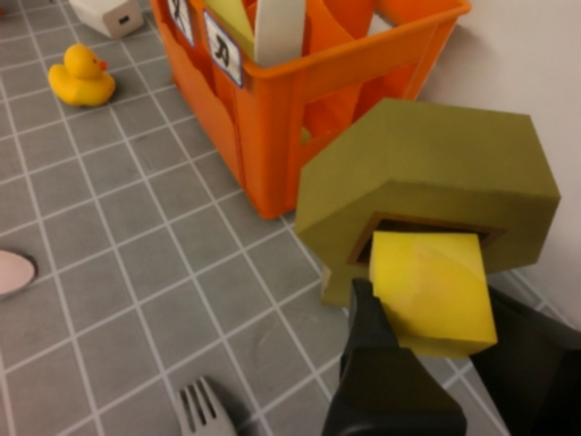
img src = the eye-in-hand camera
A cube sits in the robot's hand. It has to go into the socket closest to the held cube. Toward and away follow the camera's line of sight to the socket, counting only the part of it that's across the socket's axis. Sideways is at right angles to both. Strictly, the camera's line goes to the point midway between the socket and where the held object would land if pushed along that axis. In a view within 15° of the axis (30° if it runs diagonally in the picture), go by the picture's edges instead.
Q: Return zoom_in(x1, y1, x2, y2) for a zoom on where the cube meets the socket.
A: zoom_in(300, 150, 530, 380)
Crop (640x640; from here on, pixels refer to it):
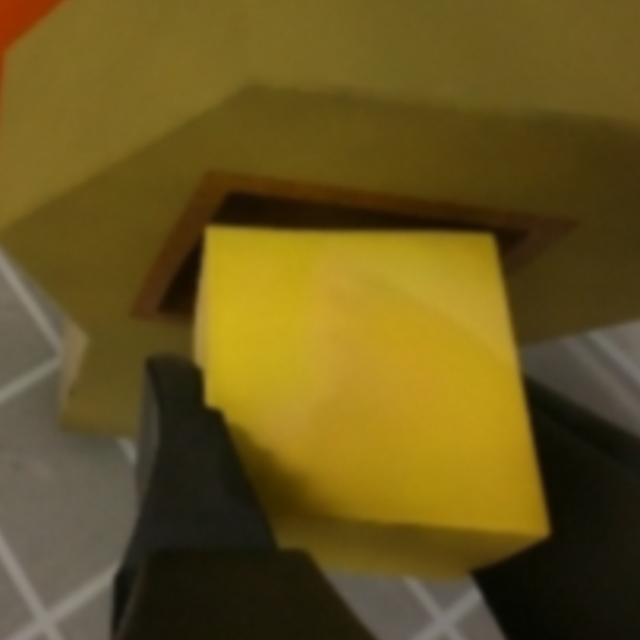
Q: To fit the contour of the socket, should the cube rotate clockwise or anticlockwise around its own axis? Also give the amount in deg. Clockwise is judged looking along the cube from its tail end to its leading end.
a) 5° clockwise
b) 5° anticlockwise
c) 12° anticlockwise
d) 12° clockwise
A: d
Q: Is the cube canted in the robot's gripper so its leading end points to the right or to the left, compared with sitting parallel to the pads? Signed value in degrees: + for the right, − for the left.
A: +6
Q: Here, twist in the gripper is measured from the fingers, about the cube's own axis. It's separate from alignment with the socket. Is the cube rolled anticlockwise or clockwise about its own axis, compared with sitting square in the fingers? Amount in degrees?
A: anticlockwise, 10°
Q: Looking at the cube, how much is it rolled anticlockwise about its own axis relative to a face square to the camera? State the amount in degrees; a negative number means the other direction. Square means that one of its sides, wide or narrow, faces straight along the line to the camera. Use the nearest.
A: -12
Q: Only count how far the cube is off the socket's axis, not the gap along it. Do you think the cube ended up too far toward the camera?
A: Yes
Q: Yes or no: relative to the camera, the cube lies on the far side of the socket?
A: No
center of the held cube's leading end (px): [323, 285]
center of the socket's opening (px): [321, 276]
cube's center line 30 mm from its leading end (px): [346, 507]
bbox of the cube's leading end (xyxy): [190, 222, 501, 338]
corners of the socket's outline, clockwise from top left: [228, 190], [545, 228], [390, 341], [151, 312]
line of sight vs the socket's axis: 65°
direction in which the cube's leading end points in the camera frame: [0.11, -0.86, 0.51]
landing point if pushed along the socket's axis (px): [321, 269]
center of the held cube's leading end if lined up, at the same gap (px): [322, 292]
